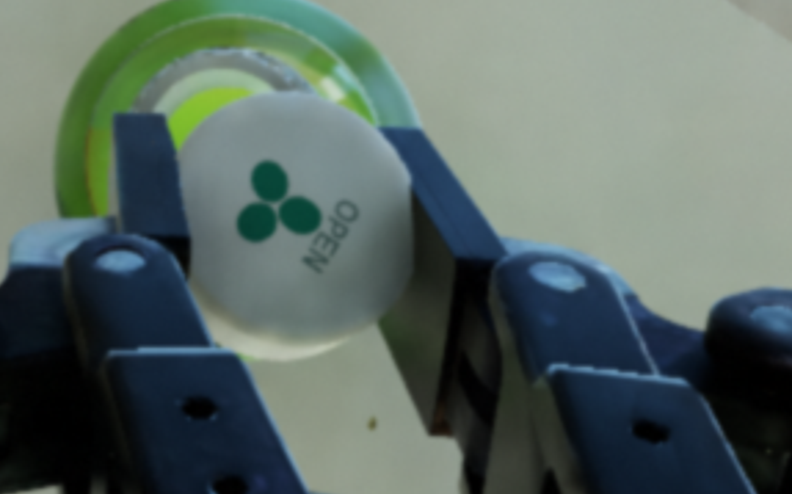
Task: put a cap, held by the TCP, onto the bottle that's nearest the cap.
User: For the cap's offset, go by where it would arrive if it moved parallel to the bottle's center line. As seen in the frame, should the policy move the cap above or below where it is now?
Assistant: Above

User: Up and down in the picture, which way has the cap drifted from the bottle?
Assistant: Down

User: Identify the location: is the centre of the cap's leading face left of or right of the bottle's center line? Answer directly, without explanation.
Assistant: right

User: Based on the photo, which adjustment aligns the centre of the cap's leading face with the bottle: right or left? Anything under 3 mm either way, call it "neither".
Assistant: left

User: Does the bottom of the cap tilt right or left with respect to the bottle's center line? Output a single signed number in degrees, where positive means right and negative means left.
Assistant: -10.5

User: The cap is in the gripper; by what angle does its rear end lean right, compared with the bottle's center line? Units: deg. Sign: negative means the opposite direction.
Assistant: 10.5

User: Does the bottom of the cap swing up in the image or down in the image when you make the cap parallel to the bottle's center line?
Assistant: up

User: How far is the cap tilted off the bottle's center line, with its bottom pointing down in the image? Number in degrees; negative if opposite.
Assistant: 9.8
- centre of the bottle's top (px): (221, 143)
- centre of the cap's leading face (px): (267, 239)
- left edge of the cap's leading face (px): (149, 235)
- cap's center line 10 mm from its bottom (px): (281, 224)
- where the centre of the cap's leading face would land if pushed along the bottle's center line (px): (268, 239)
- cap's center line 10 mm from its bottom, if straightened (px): (267, 238)
